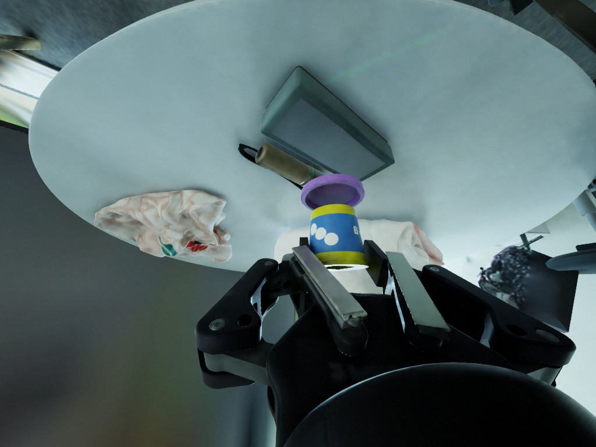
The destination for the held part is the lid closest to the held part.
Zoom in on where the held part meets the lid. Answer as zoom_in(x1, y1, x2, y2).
zoom_in(260, 170, 390, 300)
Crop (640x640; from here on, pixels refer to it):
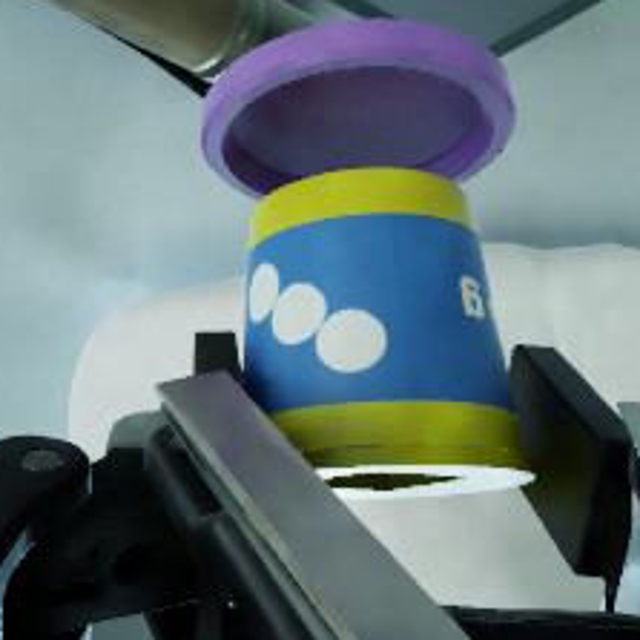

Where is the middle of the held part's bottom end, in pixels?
(358, 211)

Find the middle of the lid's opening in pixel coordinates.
(354, 144)

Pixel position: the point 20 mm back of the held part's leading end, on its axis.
(366, 321)

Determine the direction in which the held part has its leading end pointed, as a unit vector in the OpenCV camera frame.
[-0.01, -0.94, 0.33]

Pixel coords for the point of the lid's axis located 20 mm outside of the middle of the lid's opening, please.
(360, 253)

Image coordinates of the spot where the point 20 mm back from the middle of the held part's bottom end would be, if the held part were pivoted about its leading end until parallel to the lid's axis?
(364, 318)

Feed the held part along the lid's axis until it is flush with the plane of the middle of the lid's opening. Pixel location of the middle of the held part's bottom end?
(356, 181)

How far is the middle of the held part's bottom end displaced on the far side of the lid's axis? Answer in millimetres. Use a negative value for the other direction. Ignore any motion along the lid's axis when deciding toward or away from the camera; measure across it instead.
12.7

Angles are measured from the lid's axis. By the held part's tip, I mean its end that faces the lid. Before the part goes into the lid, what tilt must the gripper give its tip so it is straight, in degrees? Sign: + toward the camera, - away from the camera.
-5°

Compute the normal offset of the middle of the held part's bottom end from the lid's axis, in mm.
12.7
